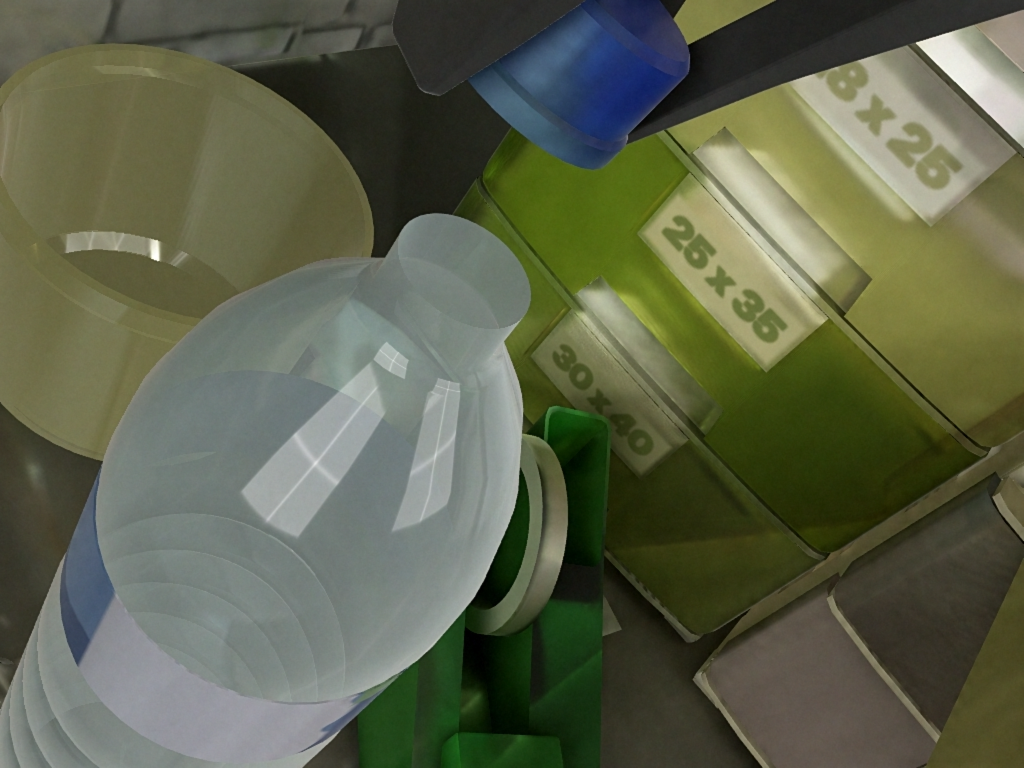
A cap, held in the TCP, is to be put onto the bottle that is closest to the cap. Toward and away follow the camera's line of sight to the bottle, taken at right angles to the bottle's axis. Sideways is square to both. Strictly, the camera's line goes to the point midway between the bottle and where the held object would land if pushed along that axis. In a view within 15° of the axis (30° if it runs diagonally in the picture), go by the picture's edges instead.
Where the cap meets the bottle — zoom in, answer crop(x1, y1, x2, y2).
crop(140, 0, 630, 490)
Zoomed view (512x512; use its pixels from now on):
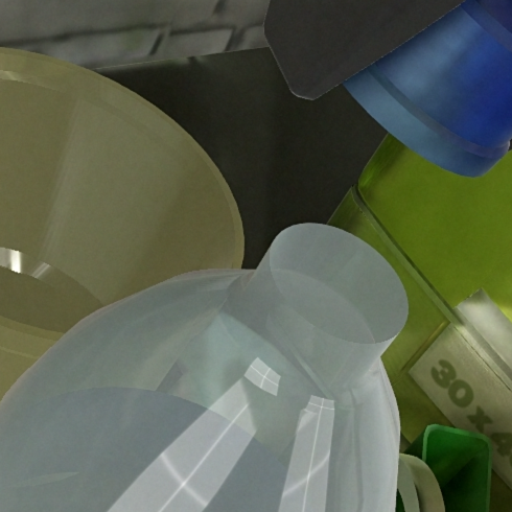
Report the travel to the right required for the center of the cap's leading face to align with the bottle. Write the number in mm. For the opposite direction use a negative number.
8.6
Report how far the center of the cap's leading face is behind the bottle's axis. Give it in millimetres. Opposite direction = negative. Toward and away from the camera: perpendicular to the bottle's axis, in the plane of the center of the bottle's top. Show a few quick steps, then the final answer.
Leading end at x=404, y=86, bottle at x=340, y=281
Gap along the axis ≈ 33.4 mm
Pushed straight on, it lands at x=308, y=236
Its miss has a component of 19.1 px away from the viewer
Scale that way ≈ 3.69 px/mm
Offset = 19.1 / 3.69 = 5.2 mm
Answer: 5.2
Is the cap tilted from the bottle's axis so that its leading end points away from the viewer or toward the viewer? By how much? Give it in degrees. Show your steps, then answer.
If it were straight, the cap would be seen about 61° from end-on
It's seen about 71° from end-on
Its back end leans 71 - 61 = 10° away from the viewer, so its leading end points toward the viewer
Answer: toward, 10°
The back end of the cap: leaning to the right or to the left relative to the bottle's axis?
right
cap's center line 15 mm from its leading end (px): x=472, y=10
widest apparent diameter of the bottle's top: 156 px
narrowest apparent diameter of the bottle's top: 98 px
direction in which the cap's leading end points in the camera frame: [-0.63, 0.57, 0.52]
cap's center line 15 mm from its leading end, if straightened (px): x=456, y=5
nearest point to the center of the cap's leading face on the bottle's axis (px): x=442, y=135
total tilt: 13°
